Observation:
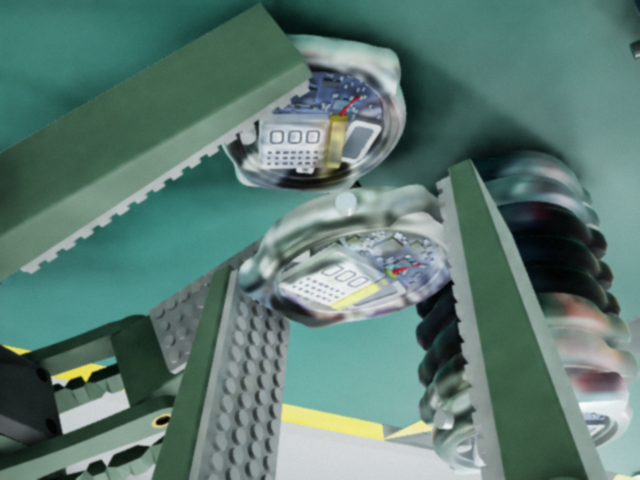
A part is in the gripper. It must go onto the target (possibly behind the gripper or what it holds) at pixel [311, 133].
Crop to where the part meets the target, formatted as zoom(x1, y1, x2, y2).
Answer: zoom(130, 20, 480, 370)
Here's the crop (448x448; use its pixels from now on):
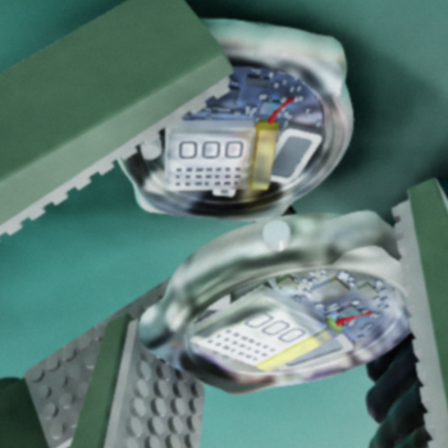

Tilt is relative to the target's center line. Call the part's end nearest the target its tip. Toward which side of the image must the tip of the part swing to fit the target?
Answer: Right

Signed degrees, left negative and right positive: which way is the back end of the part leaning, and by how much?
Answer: +2°

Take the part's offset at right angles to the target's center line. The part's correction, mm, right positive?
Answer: -6.3 mm

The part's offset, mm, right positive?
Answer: 6.3 mm

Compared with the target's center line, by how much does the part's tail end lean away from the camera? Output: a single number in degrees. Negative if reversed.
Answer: 3

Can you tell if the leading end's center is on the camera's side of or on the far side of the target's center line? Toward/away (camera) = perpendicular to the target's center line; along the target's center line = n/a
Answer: Far side

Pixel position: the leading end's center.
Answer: (288, 284)

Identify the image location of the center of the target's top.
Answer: (232, 145)

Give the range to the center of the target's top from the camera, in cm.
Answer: 16.5 cm

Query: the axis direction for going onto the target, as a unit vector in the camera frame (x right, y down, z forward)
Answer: [-0.10, -0.81, 0.58]

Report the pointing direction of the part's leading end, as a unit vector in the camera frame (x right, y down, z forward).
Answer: [-0.14, -0.84, 0.53]

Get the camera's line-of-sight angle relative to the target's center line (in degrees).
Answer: 46°

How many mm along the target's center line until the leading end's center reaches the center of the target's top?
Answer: 28.4 mm

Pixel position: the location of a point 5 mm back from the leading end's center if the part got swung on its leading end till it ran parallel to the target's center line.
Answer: (291, 308)

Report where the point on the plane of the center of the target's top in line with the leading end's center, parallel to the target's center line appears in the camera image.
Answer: (269, 164)
